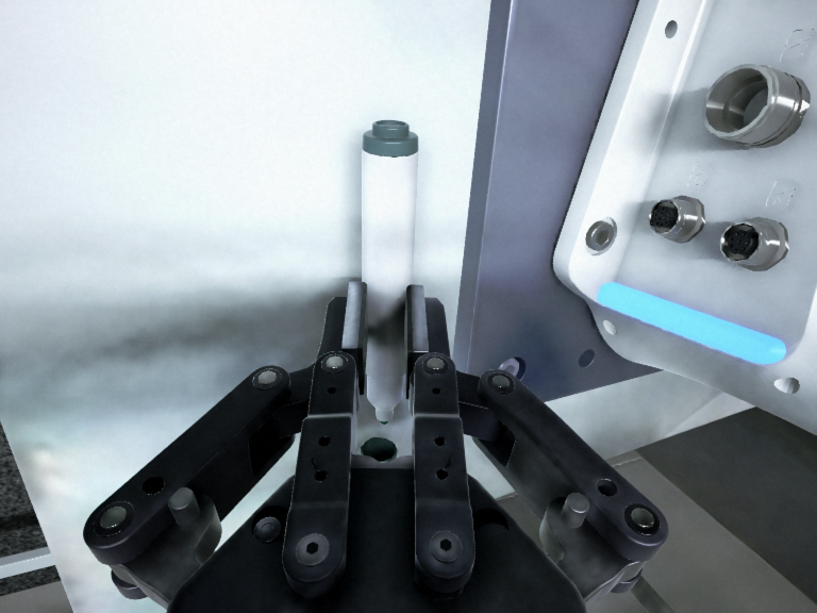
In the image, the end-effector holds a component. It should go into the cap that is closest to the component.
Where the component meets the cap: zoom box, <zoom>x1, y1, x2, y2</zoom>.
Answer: <zoom>300, 340, 450, 490</zoom>
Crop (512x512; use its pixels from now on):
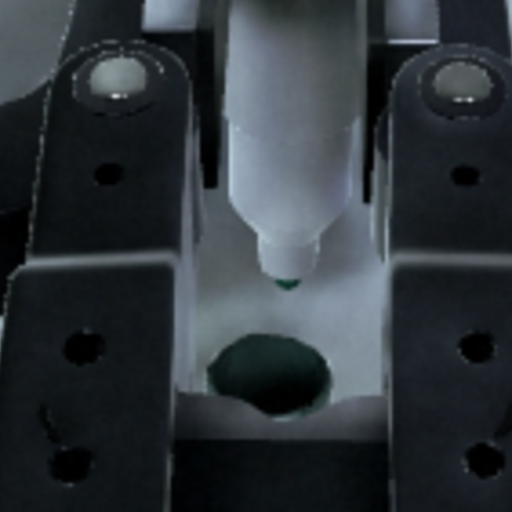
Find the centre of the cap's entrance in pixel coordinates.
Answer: (269, 375)
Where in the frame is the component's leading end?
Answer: (287, 285)
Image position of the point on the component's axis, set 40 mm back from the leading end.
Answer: (293, 31)
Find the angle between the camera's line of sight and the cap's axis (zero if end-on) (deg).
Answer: 48.8°
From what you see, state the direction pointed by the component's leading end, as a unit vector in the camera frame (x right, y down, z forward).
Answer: [-0.04, 0.85, 0.52]
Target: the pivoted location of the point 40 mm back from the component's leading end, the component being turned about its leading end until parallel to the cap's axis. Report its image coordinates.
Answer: (292, 12)
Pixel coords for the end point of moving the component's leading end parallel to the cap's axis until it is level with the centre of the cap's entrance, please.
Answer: (285, 387)
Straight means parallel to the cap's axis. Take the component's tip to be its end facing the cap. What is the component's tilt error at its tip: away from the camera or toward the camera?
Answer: The tip is off by 5.8° away from the camera.
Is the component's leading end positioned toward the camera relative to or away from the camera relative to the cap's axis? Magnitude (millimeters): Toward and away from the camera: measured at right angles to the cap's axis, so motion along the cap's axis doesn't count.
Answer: toward, 2 mm
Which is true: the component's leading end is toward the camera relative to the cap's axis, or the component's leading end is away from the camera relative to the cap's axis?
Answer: toward
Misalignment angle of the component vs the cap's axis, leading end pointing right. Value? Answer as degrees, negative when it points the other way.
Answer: -0.3
